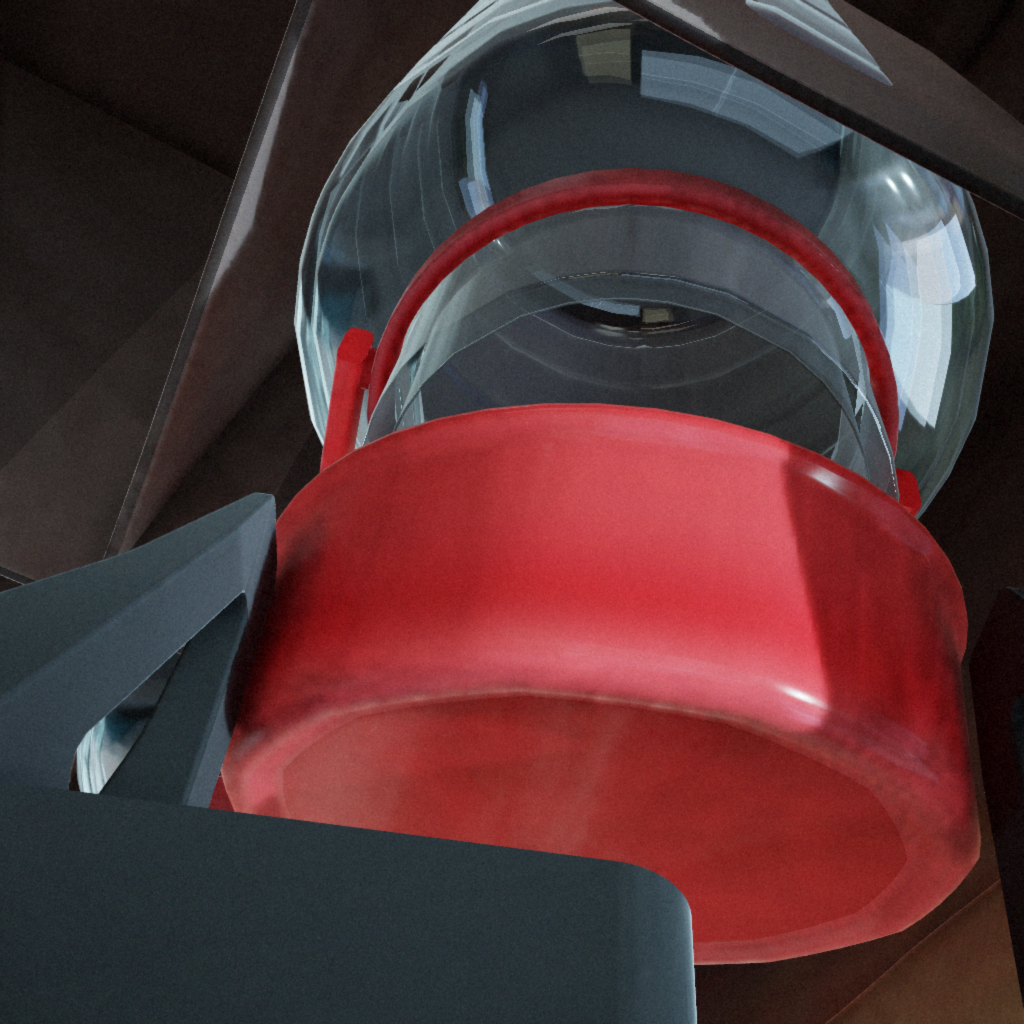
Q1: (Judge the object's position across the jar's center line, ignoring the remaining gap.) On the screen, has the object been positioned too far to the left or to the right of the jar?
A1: It has been positioned too far to the left.
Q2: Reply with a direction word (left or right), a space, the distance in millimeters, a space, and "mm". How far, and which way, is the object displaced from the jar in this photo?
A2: left 1.5 mm
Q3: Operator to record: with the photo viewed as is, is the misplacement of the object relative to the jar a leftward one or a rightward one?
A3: Leftward
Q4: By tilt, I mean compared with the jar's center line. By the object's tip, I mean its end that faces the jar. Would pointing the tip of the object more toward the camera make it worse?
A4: Yes
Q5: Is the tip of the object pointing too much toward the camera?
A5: Yes
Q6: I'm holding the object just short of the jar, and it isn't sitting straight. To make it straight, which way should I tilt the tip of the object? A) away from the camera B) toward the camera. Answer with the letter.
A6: A
